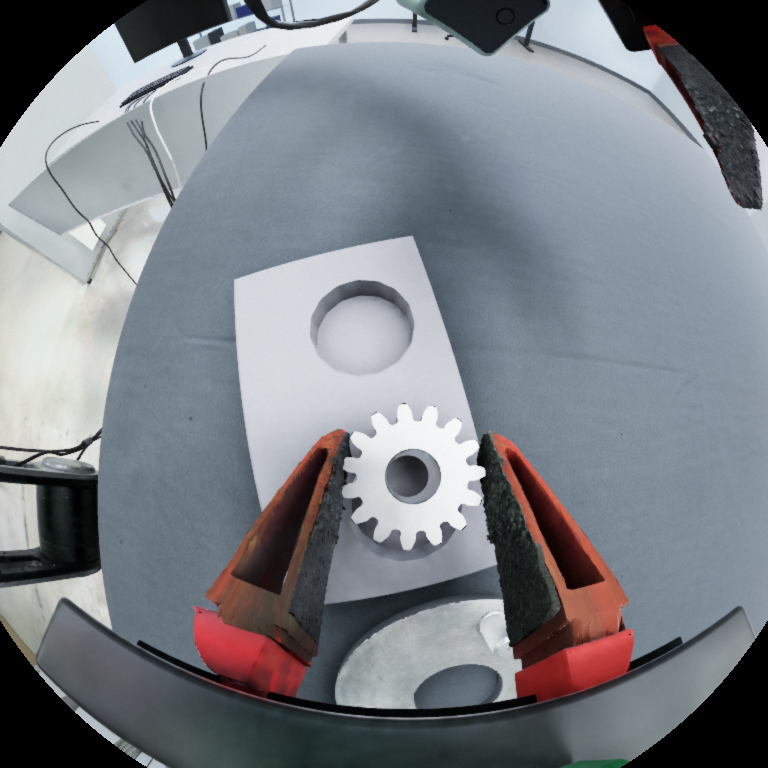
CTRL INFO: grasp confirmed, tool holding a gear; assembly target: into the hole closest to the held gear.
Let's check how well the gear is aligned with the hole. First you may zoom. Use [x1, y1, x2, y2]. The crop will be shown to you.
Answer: [250, 360, 530, 640]
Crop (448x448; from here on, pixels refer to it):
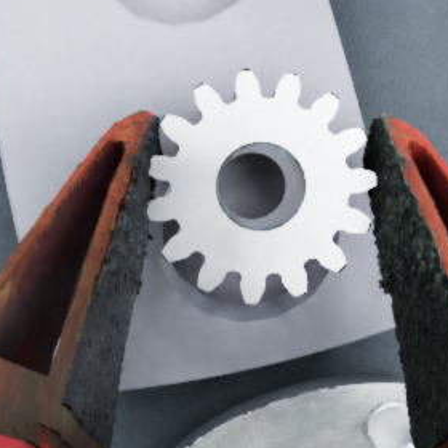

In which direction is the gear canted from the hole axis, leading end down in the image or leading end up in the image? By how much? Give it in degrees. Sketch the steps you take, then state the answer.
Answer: Leading end at (252, 185)
20 mm back along its center line: (258, 186)
If it were straight, that would be at (258, 192)
The difference has a component of 6.6 px up in the image
At about 5.37 px/mm, that's 6.6 / 5.37 = 1.2 mm
Its rear end leans asin(1.2 / 20) = 3° that way, so its leading end points down in the image
Final answer: 3° down

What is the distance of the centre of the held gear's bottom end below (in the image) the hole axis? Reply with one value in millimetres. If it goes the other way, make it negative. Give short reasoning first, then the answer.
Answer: Leading end at (252, 185), hole at (247, 235)
Gap along the axis ≈ 11.7 mm
Pushed straight in, it lands at (249, 182)
Its miss has a component of 52.8 px up in the image
Scale that way ≈ 3.97 px/mm
Offset = 52.8 / 3.97 = 13.3 mm
Final answer: -13.3

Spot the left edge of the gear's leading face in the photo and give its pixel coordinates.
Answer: (156, 185)

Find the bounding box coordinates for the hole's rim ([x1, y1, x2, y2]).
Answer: [155, 144, 339, 321]

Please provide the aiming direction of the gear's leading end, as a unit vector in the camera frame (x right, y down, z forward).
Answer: [0.01, 0.29, 0.96]

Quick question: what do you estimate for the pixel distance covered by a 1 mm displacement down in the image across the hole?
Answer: 3.9

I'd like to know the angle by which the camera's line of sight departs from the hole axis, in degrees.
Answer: 10
